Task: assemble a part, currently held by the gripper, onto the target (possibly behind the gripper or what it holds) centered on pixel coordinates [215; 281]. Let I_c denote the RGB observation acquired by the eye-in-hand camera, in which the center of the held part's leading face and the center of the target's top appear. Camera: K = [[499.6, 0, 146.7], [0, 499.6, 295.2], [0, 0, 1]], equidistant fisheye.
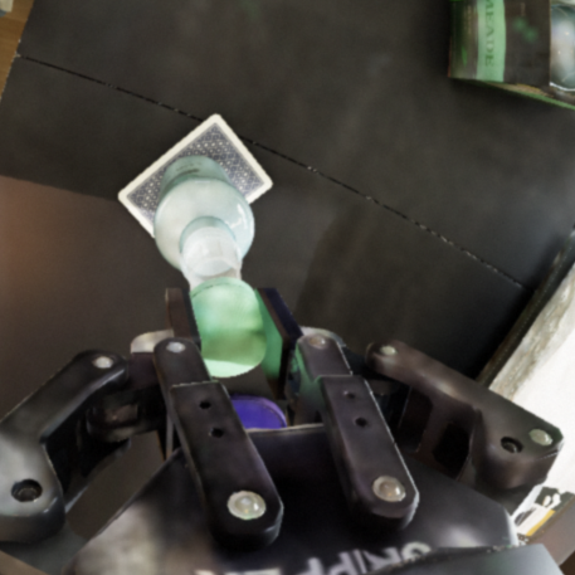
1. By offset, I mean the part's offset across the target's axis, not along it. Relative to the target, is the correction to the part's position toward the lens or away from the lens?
Toward the lens
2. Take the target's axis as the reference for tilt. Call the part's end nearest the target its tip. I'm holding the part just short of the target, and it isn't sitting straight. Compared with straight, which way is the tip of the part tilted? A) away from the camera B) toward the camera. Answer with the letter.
B
